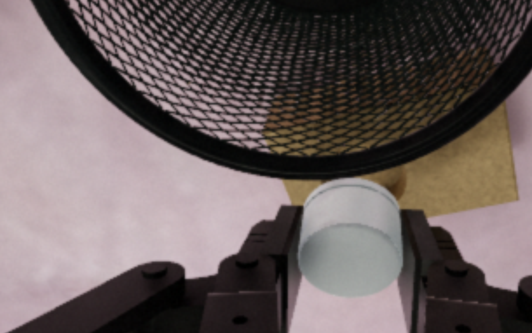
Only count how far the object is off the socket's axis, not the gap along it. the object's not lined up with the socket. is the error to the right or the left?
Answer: to the left
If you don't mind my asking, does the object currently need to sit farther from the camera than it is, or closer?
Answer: farther
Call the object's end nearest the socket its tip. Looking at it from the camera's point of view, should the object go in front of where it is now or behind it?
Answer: behind
